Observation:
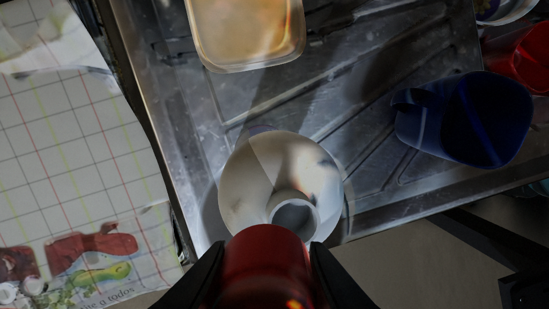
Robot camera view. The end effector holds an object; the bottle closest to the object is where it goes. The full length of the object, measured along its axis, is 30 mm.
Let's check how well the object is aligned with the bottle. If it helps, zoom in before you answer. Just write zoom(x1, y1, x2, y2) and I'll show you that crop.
zoom(170, 119, 360, 309)
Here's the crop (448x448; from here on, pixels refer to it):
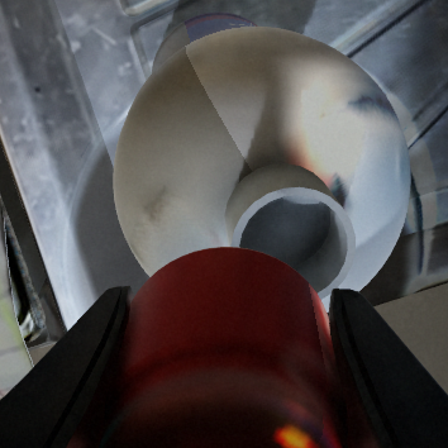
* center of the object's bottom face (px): [227, 336]
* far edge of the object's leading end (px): [254, 421]
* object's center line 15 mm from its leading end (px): [225, 411]
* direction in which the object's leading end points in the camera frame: [-0.01, -0.22, 0.97]
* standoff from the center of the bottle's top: 27.2 mm
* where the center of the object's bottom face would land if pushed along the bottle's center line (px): [216, 258]

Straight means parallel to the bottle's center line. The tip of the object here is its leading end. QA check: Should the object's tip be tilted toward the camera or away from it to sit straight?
The tip should be tilted 3° away from the camera.

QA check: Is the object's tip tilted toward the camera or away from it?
The tip is tilted 3° toward the camera.

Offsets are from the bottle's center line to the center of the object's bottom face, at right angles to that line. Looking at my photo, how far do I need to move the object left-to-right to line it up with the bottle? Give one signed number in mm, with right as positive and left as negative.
+13.6 mm

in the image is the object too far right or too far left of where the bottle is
too far left

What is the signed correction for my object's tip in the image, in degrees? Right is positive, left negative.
-6°

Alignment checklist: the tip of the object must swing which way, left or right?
left
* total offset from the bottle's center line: 13.9 mm
